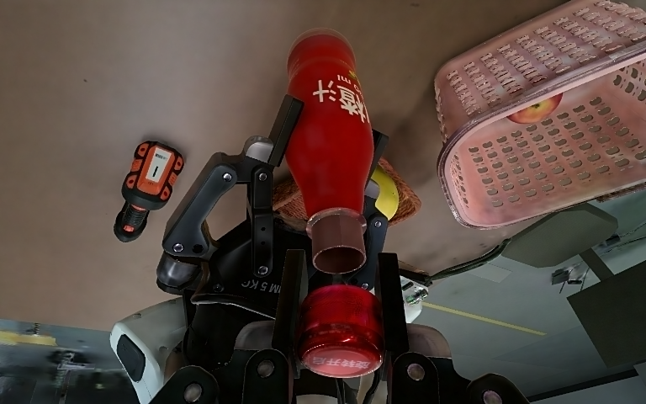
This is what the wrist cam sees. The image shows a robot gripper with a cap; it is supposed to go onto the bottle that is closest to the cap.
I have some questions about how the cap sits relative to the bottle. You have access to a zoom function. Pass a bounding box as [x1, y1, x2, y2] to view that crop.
[210, 70, 500, 360]
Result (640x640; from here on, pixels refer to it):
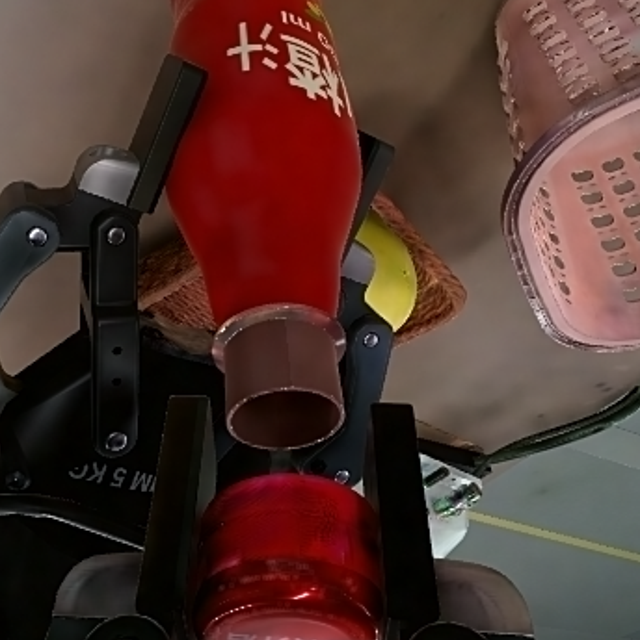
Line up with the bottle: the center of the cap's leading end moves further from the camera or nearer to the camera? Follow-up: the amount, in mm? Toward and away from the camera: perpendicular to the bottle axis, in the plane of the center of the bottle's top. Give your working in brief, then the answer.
Leading end at [289, 524], bottle at [285, 421]
Gap along the axis ≈ 27.8 mm
Pushed straight on, it lands at [276, 379]
Its miss has a component of 42.3 px nearer to the camera
Scale that way ≈ 2.83 px/mm
Offset = 42.3 / 2.83 = 14.9 mm
So: 14.9 mm further
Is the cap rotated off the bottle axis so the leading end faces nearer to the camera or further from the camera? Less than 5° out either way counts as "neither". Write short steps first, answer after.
Leading end at [289, 524]
10 mm back along its center line: [289, 583]
If it were straight, that would be at [295, 587]
The difference has a component of 3.3 px nearer to the camera
At about 2.36 px/mm, that's 3.3 / 2.36 = 1.4 mm
Its rear end leans asin(1.4 / 10) = 8° that way, so its leading end points further from the camera
So: further
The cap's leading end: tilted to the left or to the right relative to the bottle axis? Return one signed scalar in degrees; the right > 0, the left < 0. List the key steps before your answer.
Leading end at [289, 524]
10 mm back along its center line: [289, 583]
If it were straight, that would be at [295, 587]
The difference has a component of 5.4 px to the left
At about 6.66 px/mm, that's 5.4 / 6.66 = 0.8 mm
Its rear end leans asin(0.8 / 10) = 5° that way, so its leading end points to the right
So: 5
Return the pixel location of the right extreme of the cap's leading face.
[378, 522]
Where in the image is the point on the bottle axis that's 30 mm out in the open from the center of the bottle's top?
[300, 571]
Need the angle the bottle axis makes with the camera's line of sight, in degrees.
59
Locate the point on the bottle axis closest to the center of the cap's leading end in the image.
[299, 559]
